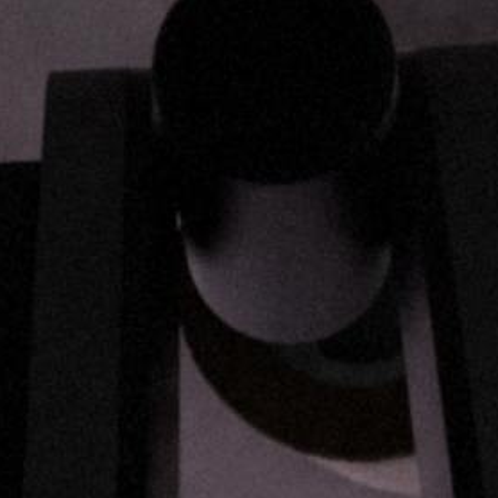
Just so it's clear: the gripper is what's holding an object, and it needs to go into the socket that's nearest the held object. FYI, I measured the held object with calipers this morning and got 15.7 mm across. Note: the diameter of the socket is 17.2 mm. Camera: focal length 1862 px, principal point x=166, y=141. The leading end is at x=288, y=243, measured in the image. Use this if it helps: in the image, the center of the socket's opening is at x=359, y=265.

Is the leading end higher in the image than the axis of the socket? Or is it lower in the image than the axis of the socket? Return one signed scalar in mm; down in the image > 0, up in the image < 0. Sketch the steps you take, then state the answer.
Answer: Leading end at x=288, y=243, socket at x=359, y=265
Gap along the axis ≈ 21.4 mm
Pushed straight in, it lands at x=333, y=290
Its miss has a component of 24.1 px down in the image
Scale that way ≈ 11.23 px/mm
Offset = 24.1 / 11.23 = 2.1 mm
So: 2.1

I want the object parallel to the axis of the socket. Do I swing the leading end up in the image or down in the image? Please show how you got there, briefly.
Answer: Leading end at x=288, y=243
30 mm back along its center line: x=279, y=131
If it were straight, that would be at x=199, y=150
The difference has a component of 15.9 px up in the image
At about 15.66 px/mm, that's 15.9 / 15.66 = 1.0 mm
Its rear end leans asin(1.0 / 30) = 2° that way, so its leading end points down in the image
So: up

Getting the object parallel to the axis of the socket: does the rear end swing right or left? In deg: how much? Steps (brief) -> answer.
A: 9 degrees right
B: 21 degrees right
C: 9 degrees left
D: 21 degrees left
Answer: Leading end at x=288, y=243
30 mm back along its center line: x=279, y=131
If it were straight, that would be at x=199, y=150
The difference has a component of 78.3 px right
At about 15.87 px/mm, that's 78.3 / 15.87 = 4.9 mm
Its rear end leans asin(4.9 / 30) = 9° that way, so its leading end points left
So: C
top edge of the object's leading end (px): x=286, y=145
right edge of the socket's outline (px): x=457, y=260
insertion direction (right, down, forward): [0.24, 0.24, 0.94]
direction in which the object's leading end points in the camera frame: [0.08, 0.28, 0.96]
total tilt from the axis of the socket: 10 degrees
